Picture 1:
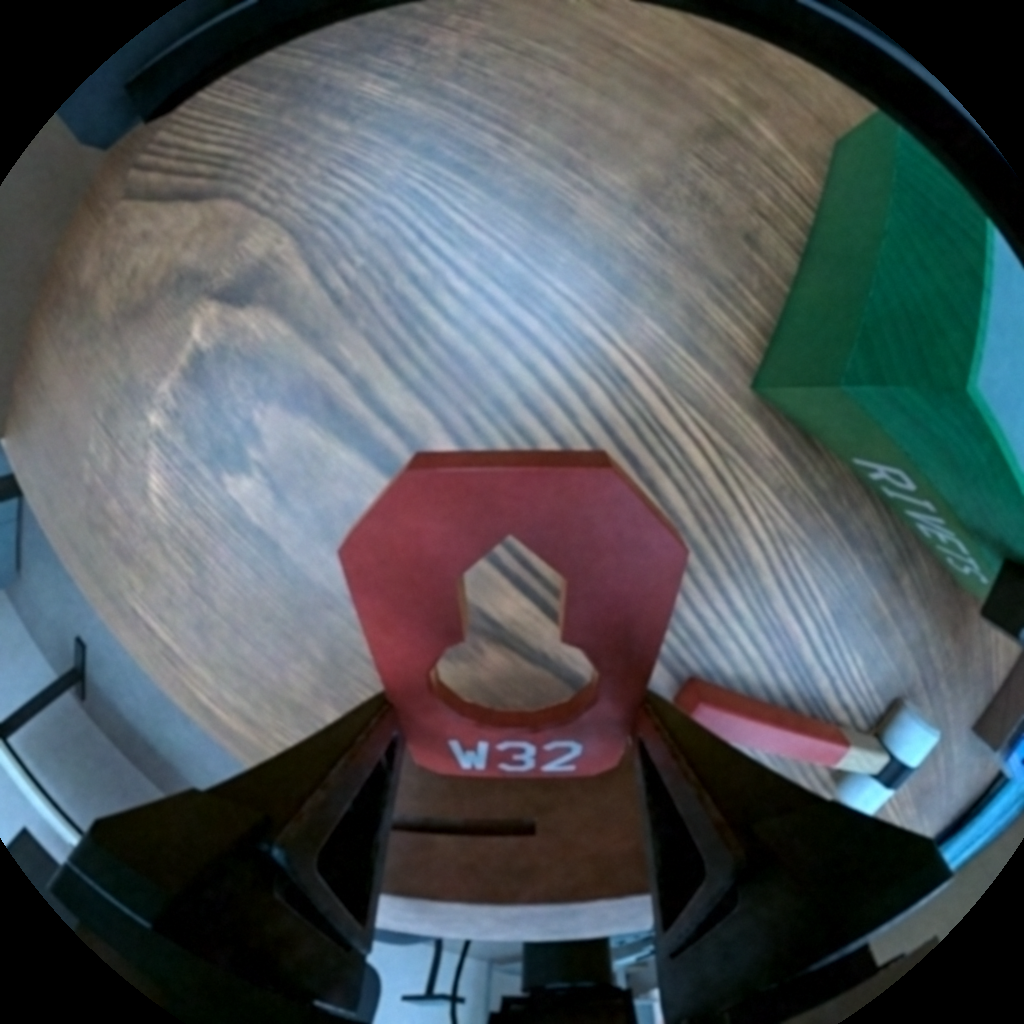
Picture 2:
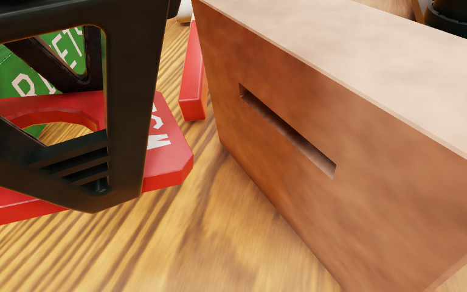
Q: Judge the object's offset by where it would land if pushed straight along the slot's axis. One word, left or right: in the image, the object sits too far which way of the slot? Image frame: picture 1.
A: right

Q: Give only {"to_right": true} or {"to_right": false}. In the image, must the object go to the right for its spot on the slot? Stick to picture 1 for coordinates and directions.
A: {"to_right": false}

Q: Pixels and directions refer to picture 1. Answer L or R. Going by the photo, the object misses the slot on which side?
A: R

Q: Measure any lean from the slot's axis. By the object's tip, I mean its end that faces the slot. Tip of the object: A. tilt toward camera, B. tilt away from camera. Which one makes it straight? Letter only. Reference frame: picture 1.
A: A

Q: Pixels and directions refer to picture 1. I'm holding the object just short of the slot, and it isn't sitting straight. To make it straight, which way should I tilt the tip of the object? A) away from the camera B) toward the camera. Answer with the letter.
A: B

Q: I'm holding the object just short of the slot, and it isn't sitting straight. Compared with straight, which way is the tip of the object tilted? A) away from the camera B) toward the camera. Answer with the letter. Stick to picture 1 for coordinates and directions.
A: A
